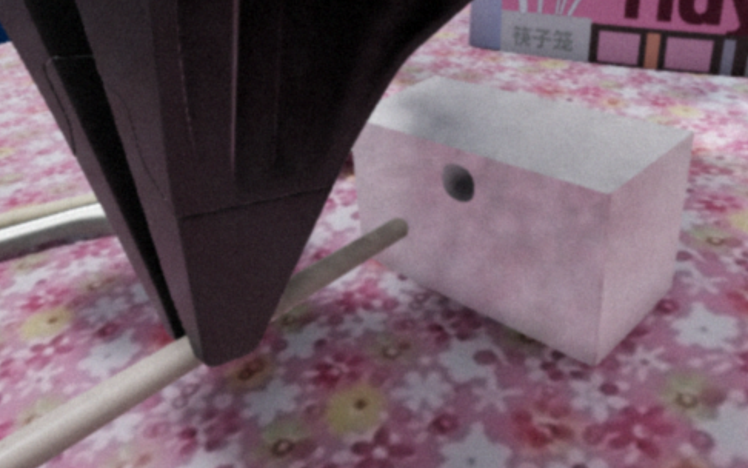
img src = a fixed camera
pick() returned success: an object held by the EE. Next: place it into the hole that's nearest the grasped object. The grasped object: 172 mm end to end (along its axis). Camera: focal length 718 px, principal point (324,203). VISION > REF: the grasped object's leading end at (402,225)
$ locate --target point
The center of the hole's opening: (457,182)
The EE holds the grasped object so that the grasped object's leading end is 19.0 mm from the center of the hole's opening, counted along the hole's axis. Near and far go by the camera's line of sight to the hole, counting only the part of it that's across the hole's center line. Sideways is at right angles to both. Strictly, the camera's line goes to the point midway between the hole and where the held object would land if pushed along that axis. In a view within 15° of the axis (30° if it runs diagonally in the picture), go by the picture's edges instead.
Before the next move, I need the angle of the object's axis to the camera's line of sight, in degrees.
52.0
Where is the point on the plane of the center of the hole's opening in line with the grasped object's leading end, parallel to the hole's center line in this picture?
(458,191)
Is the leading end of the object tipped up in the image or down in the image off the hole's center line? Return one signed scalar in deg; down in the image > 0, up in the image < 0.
0.2
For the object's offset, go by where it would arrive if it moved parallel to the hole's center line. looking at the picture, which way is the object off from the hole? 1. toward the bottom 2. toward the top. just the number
1
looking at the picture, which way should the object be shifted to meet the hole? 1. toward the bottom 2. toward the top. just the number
2
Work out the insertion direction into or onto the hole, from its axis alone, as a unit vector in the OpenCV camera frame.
[0.74, -0.39, 0.55]
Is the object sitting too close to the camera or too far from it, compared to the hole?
Too far
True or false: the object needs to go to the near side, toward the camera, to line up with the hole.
True
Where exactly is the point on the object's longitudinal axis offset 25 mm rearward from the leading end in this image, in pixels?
(314,278)
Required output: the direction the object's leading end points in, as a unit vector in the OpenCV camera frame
[0.74, -0.39, 0.55]
